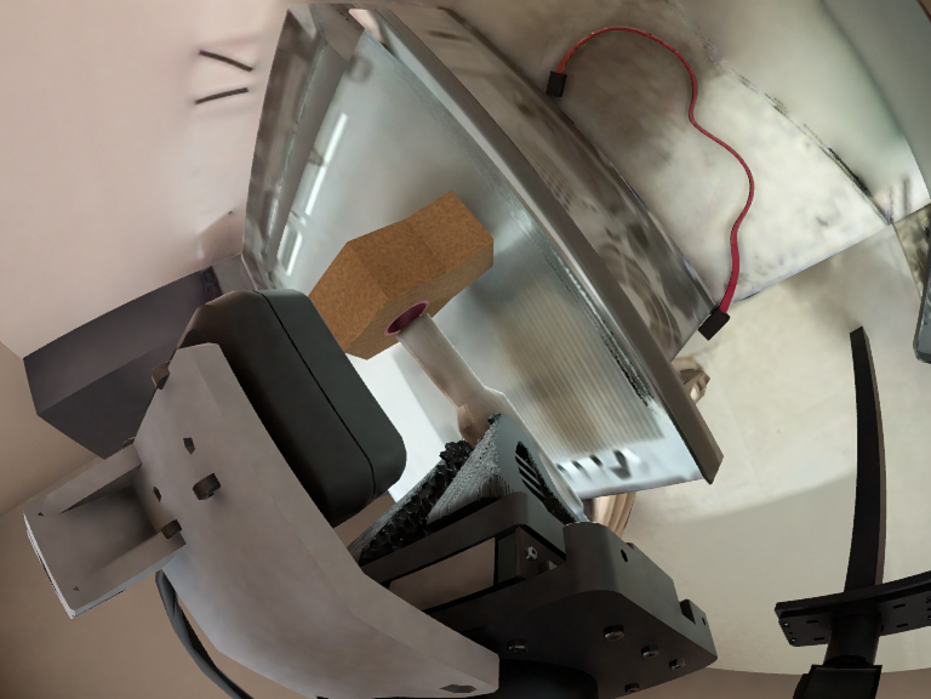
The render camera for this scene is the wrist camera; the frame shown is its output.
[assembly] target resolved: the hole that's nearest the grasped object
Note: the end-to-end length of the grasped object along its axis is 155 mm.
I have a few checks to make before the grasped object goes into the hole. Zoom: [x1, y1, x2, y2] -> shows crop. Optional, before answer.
[330, 260, 510, 440]
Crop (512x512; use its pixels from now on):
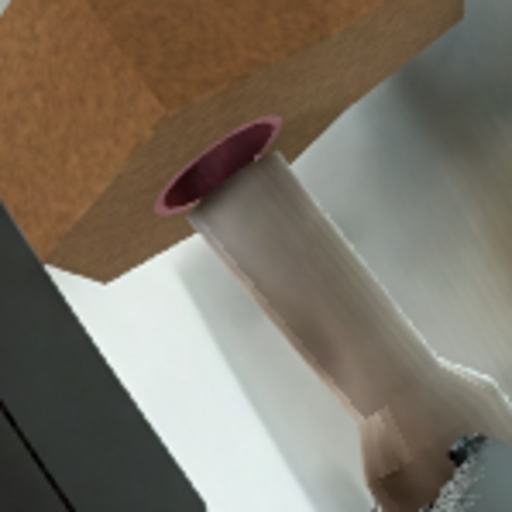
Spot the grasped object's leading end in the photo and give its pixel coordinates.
[231, 182]
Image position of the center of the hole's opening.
[219, 166]
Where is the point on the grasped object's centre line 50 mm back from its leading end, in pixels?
[433, 456]
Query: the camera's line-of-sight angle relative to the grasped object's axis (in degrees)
80.5°
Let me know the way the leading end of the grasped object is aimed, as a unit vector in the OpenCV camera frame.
[-0.60, -0.80, 0.04]
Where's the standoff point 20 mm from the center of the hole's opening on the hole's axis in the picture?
[298, 274]
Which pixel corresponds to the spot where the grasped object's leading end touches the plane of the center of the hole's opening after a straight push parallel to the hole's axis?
[221, 169]
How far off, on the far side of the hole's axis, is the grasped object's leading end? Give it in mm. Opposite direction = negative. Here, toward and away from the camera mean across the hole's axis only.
2.5
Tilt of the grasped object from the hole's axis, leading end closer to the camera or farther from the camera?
Closer
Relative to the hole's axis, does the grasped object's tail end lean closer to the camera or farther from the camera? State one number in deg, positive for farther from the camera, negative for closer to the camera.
5.4
